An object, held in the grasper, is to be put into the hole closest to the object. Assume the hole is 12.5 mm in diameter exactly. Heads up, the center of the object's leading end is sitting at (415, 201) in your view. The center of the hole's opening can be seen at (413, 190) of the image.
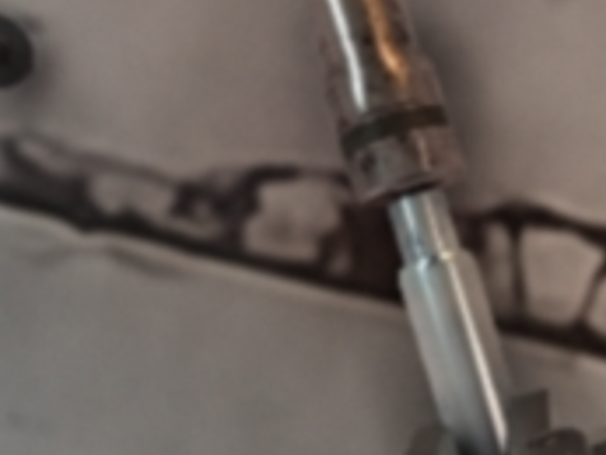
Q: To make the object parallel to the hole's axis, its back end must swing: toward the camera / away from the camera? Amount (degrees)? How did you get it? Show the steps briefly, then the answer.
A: If it were straight, the object would be seen about 82° from end-on
It's seen about 78° from end-on
Its back end leans 82 - 78 = 4° toward the camera, so its leading end points away from the camera
So: 4 degrees away
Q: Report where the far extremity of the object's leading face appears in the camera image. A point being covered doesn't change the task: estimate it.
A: (417, 207)
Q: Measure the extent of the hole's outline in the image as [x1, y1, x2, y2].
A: [382, 179, 443, 201]
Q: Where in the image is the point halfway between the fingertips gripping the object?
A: (495, 454)
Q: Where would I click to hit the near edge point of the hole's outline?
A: (411, 185)
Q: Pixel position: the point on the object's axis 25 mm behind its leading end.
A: (454, 326)
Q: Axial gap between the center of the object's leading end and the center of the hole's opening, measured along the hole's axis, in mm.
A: 2.4 mm
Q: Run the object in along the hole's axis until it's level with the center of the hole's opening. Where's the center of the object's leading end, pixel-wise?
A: (411, 188)
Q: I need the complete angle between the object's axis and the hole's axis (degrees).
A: 4
